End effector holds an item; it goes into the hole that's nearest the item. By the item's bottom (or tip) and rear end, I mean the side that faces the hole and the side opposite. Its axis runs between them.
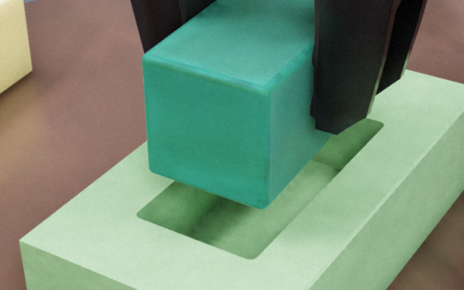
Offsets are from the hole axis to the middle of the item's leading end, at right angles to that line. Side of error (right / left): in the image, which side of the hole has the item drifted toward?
Right

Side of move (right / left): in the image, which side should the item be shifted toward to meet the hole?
Left

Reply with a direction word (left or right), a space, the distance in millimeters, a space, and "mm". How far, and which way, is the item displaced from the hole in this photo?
right 1.2 mm

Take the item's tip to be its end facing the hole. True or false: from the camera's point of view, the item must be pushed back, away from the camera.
False

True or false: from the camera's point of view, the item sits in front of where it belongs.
False

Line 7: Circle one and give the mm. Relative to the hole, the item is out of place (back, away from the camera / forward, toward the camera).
Back, away from the camera, 5.8 mm

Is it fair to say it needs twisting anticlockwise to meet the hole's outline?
No
